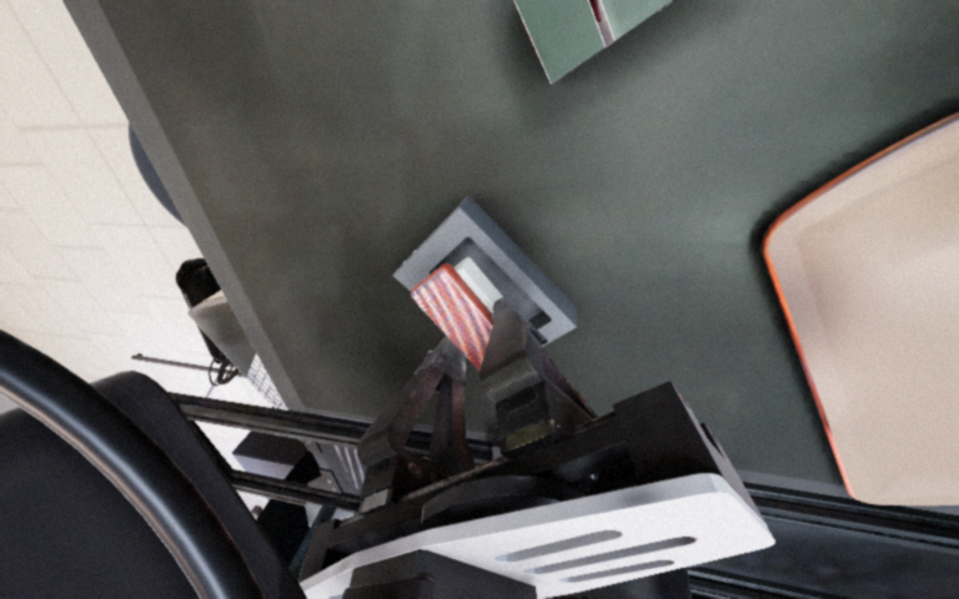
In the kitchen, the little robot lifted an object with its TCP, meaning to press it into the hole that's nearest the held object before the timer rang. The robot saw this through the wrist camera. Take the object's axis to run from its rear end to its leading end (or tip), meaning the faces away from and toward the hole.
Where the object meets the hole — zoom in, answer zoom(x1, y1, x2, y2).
zoom(400, 210, 600, 410)
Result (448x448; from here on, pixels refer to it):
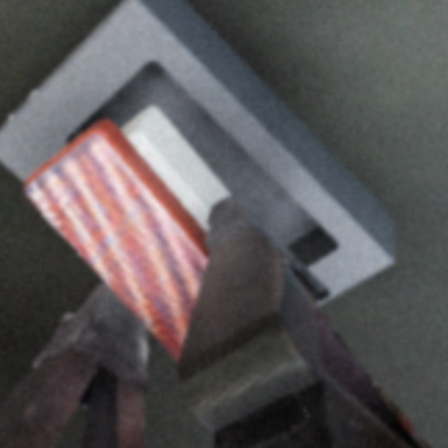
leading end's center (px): [191, 236]
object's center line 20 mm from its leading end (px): [178, 274]
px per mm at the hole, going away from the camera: 3.0
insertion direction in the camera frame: [0.20, -0.54, 0.82]
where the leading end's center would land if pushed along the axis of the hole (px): [197, 217]
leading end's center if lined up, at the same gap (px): [196, 212]
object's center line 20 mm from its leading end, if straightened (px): [176, 283]
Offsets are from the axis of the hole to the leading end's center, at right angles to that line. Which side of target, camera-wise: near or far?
Far.
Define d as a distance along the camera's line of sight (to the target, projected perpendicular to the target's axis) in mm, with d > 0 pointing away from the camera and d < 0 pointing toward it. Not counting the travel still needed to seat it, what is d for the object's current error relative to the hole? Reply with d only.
8.1
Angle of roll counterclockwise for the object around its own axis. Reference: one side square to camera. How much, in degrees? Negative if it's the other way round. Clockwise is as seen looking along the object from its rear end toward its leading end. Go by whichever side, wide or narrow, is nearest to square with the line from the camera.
-34
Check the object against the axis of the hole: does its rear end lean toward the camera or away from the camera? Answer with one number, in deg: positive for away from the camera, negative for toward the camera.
-8
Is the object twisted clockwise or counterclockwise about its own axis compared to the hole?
clockwise
